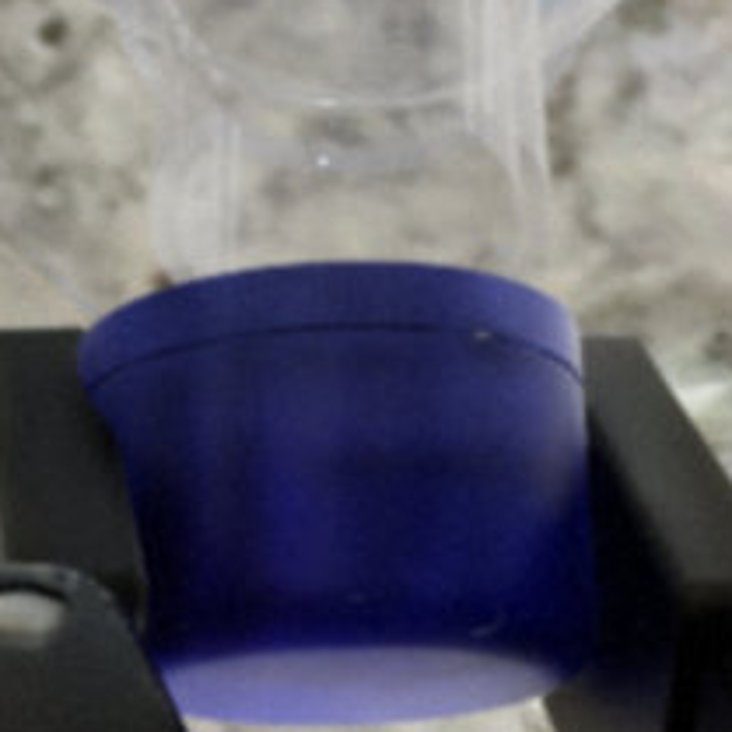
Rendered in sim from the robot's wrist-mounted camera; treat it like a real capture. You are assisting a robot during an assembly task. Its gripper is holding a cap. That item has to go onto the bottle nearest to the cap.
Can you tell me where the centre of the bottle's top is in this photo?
[346, 222]
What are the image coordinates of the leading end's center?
[323, 345]
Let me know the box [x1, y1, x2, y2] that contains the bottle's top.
[149, 77, 550, 352]
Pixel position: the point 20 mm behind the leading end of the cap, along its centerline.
[340, 657]
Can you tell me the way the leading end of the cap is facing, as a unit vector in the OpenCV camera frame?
[0.00, -0.95, 0.33]
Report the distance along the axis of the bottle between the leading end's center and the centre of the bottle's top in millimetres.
6.3 mm
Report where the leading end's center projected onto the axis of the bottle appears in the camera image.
[345, 295]
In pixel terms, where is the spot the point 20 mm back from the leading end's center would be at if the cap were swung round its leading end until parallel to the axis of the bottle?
[318, 604]
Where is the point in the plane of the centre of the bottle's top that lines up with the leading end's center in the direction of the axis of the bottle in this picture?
[324, 272]
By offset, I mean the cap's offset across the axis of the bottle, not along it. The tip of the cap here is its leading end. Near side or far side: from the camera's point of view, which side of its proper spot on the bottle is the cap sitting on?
Far side
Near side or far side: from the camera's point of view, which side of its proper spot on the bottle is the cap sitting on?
Far side
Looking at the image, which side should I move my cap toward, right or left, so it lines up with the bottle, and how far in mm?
Right, 1.3 mm
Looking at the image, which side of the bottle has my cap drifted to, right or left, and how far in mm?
Left, 1.3 mm
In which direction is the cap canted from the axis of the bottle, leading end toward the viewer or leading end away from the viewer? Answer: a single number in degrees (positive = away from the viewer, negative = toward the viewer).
-23
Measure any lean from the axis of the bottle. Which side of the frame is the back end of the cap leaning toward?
Right
